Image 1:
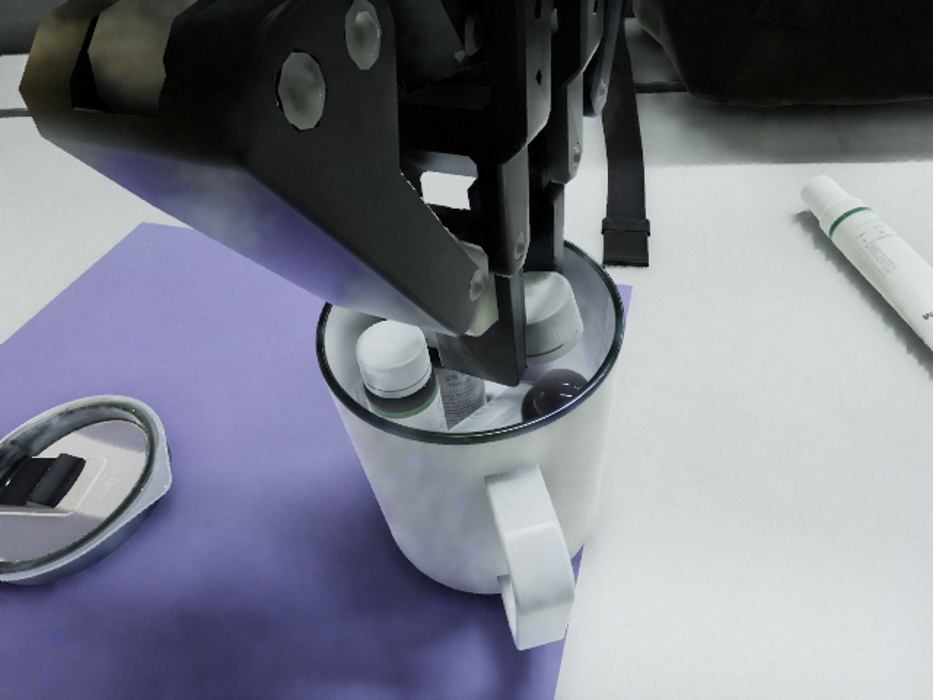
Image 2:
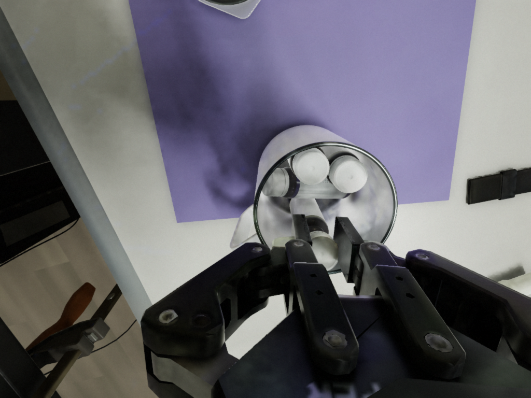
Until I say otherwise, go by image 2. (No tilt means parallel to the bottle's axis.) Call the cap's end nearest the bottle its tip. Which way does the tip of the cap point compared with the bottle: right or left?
Left
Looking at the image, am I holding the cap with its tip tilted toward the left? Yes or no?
Yes
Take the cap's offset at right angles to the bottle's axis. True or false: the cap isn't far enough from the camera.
True
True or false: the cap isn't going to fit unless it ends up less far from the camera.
False
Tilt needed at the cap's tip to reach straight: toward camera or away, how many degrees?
Toward, 14.2°
